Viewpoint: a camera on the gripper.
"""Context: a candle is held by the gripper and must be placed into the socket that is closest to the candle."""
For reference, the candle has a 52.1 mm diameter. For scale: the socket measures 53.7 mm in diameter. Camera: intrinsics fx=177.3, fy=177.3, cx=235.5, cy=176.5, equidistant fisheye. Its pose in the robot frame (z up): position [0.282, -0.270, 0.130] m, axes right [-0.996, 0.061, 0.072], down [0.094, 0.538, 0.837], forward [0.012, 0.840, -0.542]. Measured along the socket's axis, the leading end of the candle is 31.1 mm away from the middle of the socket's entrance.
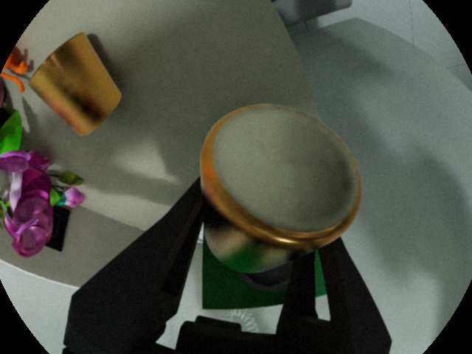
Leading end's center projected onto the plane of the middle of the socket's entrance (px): [242, 239]
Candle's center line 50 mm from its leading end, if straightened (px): [281, 178]
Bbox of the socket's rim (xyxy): [237, 216, 306, 286]

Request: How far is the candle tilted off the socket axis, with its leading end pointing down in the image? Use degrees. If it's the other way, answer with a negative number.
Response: -0.6

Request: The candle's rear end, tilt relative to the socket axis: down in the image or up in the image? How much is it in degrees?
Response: Down, 0.6 degrees
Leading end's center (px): [251, 226]

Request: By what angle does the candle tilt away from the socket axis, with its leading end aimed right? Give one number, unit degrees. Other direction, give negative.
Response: 0.7

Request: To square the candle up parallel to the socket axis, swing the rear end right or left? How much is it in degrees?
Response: Right, 0.7 degrees

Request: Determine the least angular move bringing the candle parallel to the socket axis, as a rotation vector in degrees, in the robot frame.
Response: [1, 0, -1]

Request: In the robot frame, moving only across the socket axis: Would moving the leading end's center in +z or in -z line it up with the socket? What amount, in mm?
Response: +z, 10 mm
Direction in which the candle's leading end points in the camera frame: [-0.10, 0.54, 0.84]
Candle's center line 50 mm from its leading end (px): [279, 179]
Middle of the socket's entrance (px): [273, 250]

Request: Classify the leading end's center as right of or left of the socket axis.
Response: Left

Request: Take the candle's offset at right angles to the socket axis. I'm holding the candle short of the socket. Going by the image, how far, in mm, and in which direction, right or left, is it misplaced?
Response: 23 mm, left

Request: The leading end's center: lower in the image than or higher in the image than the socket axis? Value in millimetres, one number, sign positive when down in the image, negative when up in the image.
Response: -8

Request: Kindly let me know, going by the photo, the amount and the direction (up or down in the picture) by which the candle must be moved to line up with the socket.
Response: Down, 8 mm

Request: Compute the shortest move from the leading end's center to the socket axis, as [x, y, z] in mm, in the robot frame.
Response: [-21.8, 3.9, 10.0]

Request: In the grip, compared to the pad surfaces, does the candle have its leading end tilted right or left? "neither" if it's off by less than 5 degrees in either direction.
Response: neither
